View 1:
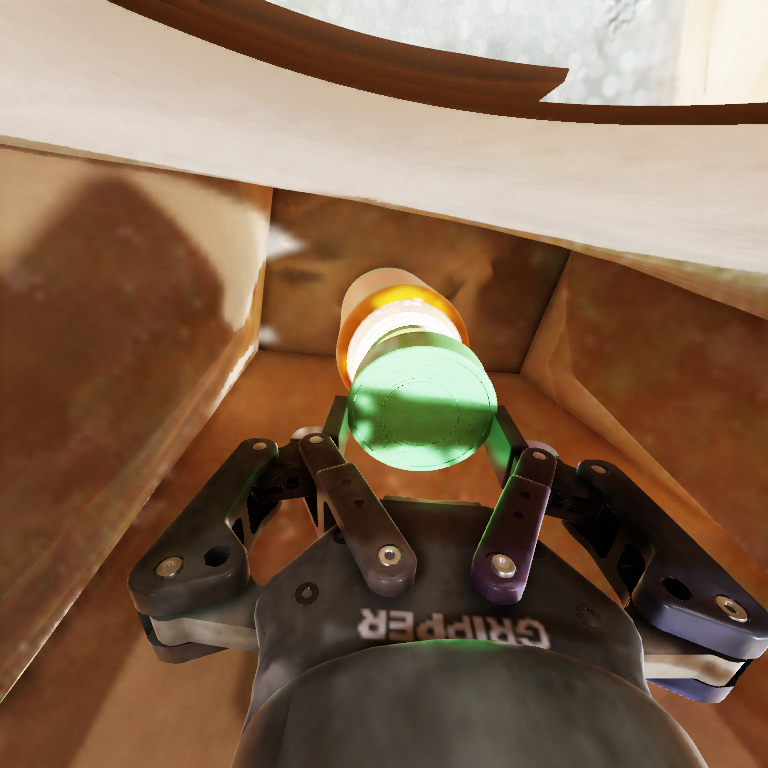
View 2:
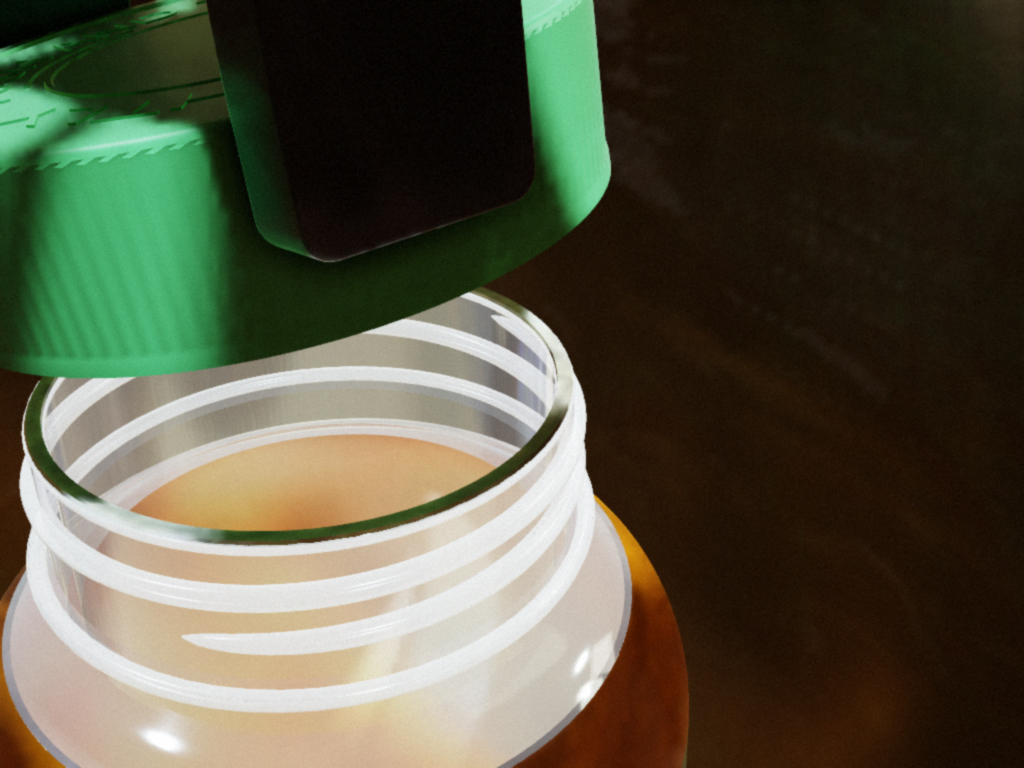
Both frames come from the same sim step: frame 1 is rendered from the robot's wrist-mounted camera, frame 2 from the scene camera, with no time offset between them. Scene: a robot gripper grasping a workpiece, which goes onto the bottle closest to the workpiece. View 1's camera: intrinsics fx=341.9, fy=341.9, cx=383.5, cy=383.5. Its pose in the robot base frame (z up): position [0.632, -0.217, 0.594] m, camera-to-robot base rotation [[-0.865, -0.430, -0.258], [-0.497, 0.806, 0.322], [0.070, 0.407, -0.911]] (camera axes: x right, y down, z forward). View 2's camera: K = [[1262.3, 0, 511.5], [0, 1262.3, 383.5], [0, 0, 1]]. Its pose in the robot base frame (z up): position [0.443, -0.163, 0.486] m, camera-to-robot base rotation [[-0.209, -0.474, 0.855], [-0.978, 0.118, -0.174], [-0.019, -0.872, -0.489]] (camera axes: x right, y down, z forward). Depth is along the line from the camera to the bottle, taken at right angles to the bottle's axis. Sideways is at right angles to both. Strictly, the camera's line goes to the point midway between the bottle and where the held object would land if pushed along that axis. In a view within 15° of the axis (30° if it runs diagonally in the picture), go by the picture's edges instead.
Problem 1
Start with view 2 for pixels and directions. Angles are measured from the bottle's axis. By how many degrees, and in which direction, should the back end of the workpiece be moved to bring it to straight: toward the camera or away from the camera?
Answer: 3°, toward the camera

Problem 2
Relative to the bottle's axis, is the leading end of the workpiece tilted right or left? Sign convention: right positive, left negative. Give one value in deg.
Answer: 9

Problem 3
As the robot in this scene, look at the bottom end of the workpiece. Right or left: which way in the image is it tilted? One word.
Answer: right

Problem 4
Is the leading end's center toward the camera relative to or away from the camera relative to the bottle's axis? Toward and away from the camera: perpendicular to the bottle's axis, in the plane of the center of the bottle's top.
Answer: toward

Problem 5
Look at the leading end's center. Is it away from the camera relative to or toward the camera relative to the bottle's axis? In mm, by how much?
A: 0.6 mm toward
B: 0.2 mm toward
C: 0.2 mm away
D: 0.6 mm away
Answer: A

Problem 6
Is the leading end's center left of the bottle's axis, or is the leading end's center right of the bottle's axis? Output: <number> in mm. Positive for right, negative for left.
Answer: -0.5
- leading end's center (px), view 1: (419, 394)
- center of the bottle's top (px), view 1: (413, 378)
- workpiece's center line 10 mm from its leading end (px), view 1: (419, 405)
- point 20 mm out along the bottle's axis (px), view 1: (418, 393)
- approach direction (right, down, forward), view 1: [-0.07, -0.41, 0.91]
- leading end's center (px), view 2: (284, 217)
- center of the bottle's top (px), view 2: (306, 374)
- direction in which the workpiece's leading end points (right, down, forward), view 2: [0.18, 0.87, 0.46]
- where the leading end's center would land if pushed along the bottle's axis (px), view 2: (302, 377)
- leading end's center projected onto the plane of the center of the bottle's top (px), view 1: (413, 379)

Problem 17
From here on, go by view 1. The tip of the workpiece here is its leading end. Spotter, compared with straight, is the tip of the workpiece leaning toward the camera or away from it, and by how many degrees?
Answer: Toward the camera, 3°
